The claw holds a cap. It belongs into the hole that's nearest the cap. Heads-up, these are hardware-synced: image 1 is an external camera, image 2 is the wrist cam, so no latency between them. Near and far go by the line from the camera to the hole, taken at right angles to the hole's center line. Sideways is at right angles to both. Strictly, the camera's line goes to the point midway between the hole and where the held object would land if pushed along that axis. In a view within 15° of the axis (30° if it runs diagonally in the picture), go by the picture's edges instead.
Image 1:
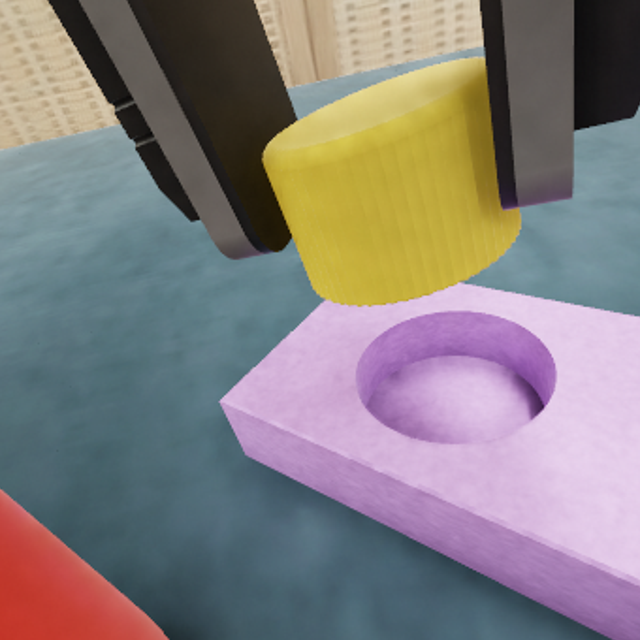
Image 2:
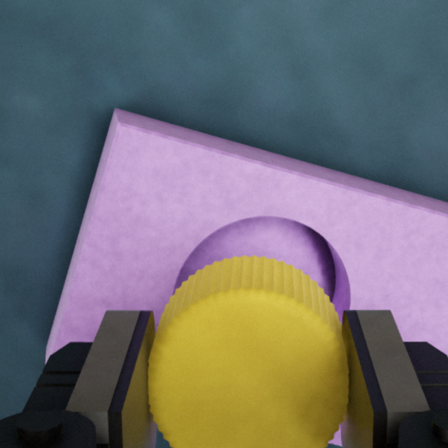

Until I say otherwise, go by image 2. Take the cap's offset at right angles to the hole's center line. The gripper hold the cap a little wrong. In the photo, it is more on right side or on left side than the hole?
Left side
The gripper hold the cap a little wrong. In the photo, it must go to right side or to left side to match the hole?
Right side
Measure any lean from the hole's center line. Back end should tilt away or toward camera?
away
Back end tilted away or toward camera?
toward
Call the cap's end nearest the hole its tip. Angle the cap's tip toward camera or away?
toward
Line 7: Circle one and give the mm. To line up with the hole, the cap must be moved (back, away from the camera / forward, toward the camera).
Back, away from the camera, 3 mm
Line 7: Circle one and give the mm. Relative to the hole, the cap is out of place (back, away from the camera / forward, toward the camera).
Forward, toward the camera, 3 mm
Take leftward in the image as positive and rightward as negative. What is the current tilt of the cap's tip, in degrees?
-9°
